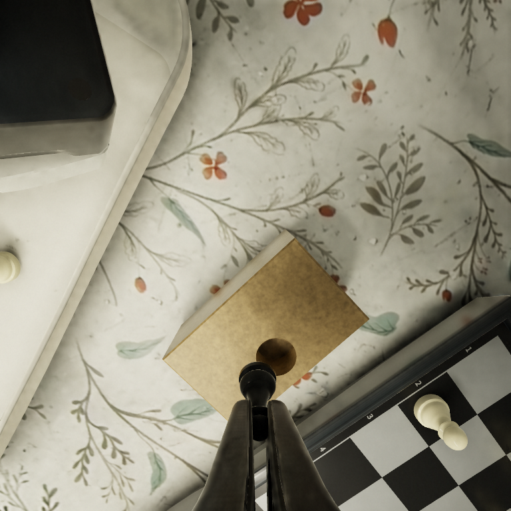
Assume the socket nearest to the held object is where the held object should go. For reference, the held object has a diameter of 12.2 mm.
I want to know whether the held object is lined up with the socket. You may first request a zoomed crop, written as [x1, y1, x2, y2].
[130, 280, 330, 480]
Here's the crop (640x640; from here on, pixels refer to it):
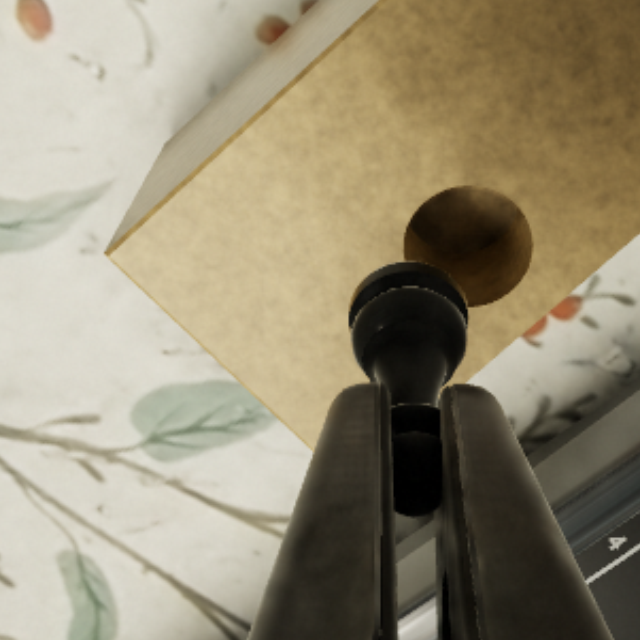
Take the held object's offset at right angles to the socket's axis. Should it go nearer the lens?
No
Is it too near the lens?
Yes
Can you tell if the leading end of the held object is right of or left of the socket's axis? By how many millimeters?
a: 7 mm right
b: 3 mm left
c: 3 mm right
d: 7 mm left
d
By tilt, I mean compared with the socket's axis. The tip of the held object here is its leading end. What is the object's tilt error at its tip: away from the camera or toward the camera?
The tip is off by 9.9° toward the camera.
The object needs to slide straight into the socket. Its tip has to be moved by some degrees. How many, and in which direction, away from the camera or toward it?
9.9 degrees, away from the camera.
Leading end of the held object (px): (408, 308)
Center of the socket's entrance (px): (468, 247)
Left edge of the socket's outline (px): (403, 253)
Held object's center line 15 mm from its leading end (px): (412, 421)
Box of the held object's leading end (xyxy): [349, 258, 466, 355]
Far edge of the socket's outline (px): (473, 307)
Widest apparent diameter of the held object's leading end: 118 px
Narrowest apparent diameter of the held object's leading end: 97 px
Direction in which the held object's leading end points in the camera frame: [-0.02, -0.33, 0.94]
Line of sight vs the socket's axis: 27.1°
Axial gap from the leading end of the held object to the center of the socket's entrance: 22 mm
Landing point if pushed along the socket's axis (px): (405, 212)
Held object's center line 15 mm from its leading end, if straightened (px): (411, 396)
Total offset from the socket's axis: 9 mm
